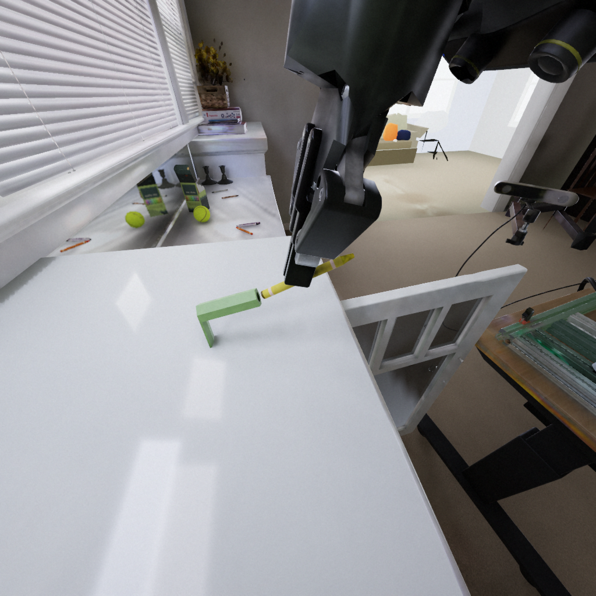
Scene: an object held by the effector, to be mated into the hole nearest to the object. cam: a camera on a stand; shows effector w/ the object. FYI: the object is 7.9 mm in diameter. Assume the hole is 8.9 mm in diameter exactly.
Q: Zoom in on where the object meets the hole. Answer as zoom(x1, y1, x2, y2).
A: zoom(230, 240, 330, 340)
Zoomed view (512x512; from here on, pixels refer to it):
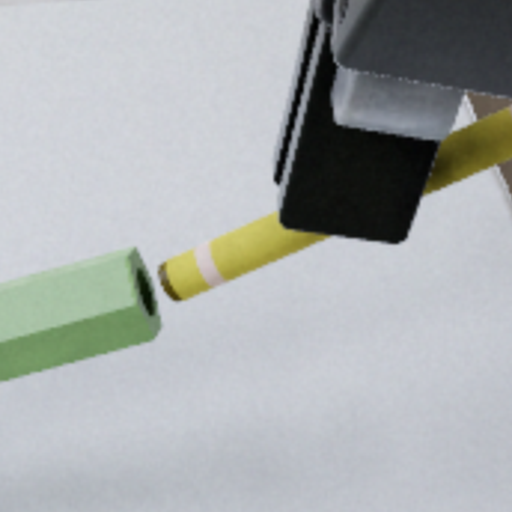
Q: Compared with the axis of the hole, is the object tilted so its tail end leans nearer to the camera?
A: yes
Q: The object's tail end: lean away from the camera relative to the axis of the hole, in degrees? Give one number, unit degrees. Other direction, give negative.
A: -9.8
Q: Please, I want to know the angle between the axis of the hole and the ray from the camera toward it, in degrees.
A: 77.9°
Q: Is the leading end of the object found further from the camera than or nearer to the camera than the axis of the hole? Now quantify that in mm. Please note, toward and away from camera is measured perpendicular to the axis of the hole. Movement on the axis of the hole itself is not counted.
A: Unclear from this view: probably between 3.0 mm nearer and 8.0 mm further. A closer look or another angle would help.
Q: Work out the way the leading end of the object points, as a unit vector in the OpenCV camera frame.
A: [-0.90, 0.38, 0.23]
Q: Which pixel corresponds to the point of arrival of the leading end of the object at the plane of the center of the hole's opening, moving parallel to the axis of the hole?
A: (145, 290)
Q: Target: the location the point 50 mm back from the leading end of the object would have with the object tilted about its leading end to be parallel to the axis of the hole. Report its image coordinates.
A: (445, 207)
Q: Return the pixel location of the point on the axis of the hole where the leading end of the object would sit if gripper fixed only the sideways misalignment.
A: (168, 285)
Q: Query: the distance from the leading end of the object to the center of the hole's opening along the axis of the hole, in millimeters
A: 4.2 mm
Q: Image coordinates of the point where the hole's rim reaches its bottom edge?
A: (152, 316)
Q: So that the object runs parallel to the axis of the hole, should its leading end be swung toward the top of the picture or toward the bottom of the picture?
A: up
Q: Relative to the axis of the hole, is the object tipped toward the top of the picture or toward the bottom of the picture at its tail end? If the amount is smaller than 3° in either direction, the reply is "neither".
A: up
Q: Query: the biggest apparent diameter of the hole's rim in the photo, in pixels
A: 51 px
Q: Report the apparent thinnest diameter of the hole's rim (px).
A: 11 px
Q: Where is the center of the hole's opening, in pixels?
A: (145, 292)
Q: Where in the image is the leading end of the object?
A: (168, 283)
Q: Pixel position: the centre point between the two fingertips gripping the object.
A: (339, 203)
